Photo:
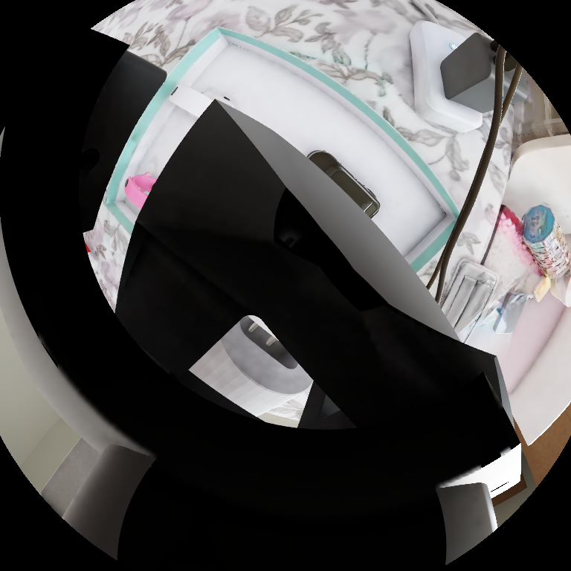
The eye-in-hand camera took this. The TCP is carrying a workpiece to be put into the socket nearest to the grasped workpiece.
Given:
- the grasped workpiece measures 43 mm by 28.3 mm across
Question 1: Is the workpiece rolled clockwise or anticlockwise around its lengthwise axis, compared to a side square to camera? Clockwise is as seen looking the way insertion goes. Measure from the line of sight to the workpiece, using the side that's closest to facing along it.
anticlockwise

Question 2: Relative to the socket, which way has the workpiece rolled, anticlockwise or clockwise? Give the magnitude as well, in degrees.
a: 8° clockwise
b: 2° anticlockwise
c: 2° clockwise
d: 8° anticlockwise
b

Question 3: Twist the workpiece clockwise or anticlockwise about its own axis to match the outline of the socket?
clockwise

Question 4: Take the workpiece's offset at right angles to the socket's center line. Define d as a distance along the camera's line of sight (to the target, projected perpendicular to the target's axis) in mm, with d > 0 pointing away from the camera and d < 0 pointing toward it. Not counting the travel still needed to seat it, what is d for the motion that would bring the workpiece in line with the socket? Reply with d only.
15
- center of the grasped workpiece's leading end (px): (258, 337)
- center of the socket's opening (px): (272, 337)
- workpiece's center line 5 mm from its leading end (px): (263, 332)
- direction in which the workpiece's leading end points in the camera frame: [-0.66, 0.65, 0.38]
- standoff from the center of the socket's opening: 0.3 cm
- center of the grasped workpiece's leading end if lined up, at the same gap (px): (275, 334)
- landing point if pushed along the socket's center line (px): (255, 339)
